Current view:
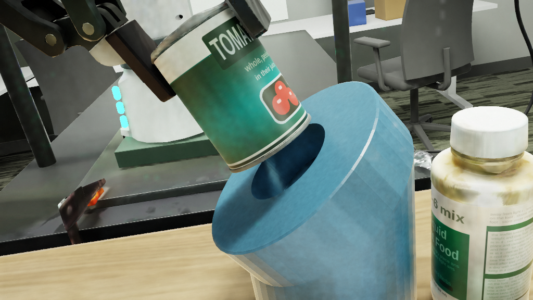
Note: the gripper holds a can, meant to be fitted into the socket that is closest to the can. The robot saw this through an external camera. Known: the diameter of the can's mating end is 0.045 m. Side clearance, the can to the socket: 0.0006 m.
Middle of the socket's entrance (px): (286, 160)
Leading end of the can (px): (270, 143)
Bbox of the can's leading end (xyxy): [230, 115, 311, 173]
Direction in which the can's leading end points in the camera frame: [0.56, 0.80, 0.21]
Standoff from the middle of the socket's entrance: 0.011 m
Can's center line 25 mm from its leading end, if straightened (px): (232, 107)
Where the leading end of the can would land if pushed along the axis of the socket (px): (286, 159)
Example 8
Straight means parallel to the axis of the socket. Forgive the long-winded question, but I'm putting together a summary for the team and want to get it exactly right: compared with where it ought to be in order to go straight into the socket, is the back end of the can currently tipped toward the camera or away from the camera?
Away
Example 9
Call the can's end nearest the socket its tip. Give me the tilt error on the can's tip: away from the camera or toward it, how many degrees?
Toward the camera, 9°
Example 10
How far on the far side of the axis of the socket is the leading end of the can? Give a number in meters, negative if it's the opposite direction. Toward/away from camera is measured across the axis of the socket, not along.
0.001
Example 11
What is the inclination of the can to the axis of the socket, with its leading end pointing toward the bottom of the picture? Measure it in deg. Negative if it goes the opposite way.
12
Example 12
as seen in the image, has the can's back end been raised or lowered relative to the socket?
it's been raised.
